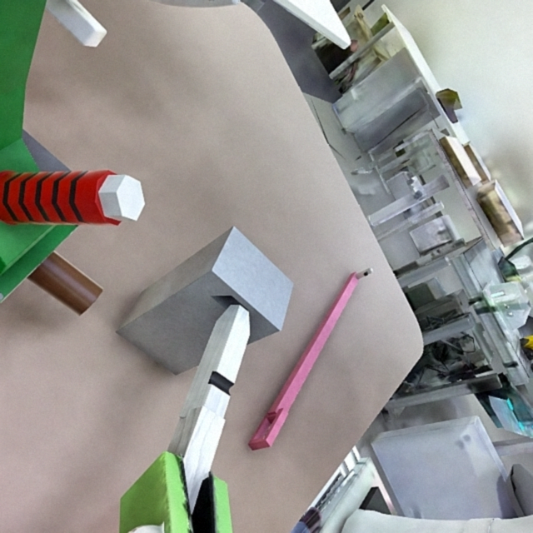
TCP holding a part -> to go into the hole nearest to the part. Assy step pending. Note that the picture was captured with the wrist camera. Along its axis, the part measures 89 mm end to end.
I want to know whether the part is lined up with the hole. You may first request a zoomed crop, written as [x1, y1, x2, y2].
[150, 250, 320, 420]
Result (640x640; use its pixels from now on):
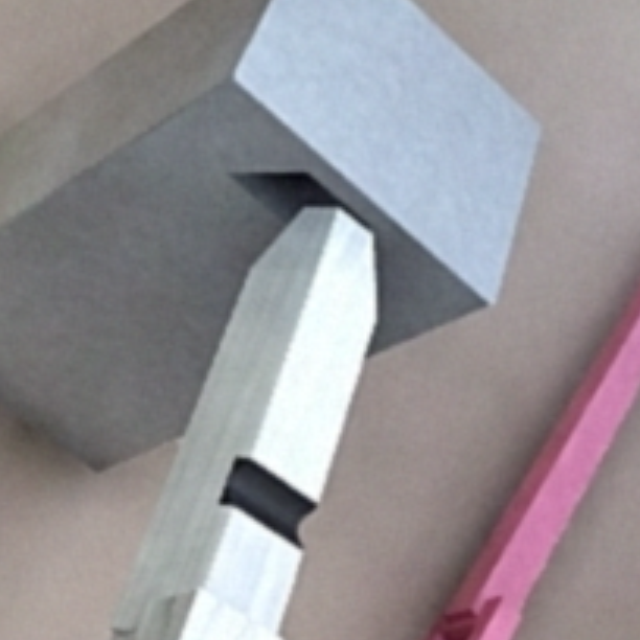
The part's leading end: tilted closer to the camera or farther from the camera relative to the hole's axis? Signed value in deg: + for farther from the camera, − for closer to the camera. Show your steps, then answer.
Leading end at (339, 219)
50 mm back along its center line: (213, 576)
If it were straight, that would be at (209, 561)
The difference has a component of 13.2 px farther from the camera
At about 4.36 px/mm, that's 13.2 / 4.36 = 3.0 mm
Its tail end leans asin(3.0 / 50) = 3° that way, so its leading end points closer to the camera
So: -3
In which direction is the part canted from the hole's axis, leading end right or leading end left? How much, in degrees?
left, 1 degree
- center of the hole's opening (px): (299, 200)
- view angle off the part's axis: 54 degrees
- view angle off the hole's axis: 50 degrees
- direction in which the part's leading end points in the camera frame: [0.23, -0.70, 0.68]
